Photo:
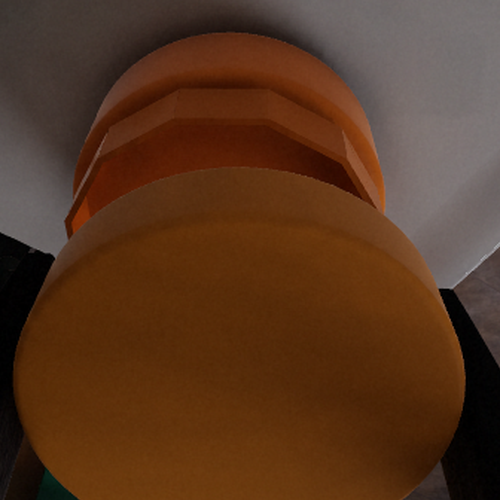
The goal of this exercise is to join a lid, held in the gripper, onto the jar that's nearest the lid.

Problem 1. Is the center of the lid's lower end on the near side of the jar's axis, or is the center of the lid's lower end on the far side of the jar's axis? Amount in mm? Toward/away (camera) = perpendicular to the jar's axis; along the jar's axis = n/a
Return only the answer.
Far side, 2.6 mm
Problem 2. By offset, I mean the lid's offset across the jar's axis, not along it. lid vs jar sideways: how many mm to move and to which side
4.2 mm, left
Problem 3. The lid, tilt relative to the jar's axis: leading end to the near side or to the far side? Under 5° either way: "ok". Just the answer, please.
Far side
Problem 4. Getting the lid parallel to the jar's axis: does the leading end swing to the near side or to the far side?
Near side
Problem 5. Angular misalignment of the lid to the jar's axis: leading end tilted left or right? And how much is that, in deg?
Left, 1°
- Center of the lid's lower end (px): [240, 343]
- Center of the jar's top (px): [225, 256]
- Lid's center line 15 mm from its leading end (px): [238, 404]
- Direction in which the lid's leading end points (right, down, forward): [0.01, -0.46, 0.89]
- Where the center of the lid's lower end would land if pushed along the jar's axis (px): [244, 266]
